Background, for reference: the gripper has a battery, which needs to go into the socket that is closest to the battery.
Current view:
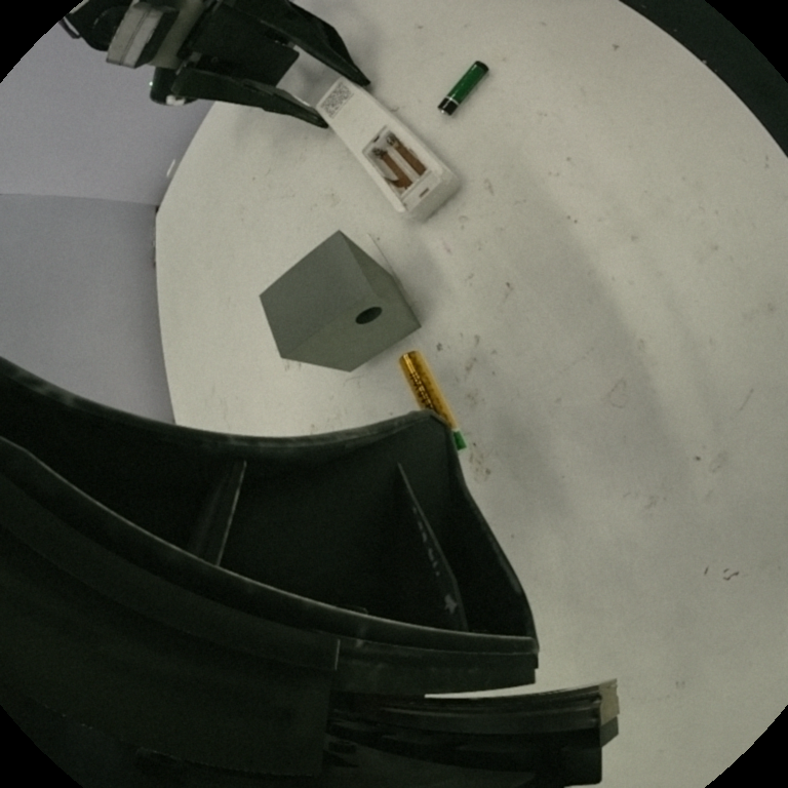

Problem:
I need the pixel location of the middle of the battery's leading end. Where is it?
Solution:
[409, 357]
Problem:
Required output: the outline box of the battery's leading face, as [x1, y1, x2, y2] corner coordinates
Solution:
[397, 349, 420, 365]
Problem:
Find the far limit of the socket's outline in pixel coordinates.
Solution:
[372, 321]
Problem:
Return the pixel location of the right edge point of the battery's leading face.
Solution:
[420, 352]
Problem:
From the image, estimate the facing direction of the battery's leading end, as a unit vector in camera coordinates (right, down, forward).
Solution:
[-0.37, -0.85, 0.38]
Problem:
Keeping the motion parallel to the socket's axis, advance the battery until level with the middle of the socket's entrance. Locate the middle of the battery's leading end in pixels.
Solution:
[380, 303]
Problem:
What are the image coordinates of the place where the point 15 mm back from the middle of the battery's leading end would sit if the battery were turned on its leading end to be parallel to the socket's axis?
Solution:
[426, 390]
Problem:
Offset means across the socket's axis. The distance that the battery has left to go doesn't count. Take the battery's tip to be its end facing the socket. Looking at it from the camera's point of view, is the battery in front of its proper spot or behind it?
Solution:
front
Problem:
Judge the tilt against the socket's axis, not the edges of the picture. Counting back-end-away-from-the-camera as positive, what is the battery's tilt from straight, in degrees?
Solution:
-9 degrees
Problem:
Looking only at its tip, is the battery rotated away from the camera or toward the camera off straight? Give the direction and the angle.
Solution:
Away from the camera, 9°
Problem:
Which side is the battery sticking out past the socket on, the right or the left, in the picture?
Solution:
right
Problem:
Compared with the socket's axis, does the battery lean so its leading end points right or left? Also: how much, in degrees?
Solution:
right, 2°
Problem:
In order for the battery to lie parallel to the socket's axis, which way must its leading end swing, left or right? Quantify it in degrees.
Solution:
left, 2°
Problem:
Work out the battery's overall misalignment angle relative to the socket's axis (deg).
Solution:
10°
